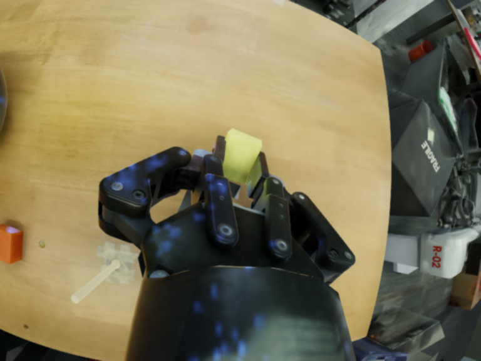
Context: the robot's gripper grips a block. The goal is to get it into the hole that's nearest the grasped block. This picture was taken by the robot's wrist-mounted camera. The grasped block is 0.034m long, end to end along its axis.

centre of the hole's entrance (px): (223, 185)
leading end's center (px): (229, 174)
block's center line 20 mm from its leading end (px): (239, 152)
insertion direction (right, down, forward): [-0.45, 0.83, 0.33]
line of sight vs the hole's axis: 68 deg
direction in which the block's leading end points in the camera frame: [-0.39, 0.87, 0.32]

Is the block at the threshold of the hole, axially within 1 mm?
no
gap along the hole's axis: 11 mm
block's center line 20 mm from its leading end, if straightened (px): (240, 152)
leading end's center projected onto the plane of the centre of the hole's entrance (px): (224, 185)

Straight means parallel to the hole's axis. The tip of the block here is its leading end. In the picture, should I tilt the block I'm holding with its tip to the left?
Yes

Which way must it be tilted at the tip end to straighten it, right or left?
left

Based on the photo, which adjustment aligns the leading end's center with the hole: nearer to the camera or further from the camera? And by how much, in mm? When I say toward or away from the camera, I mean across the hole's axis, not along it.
2 mm nearer
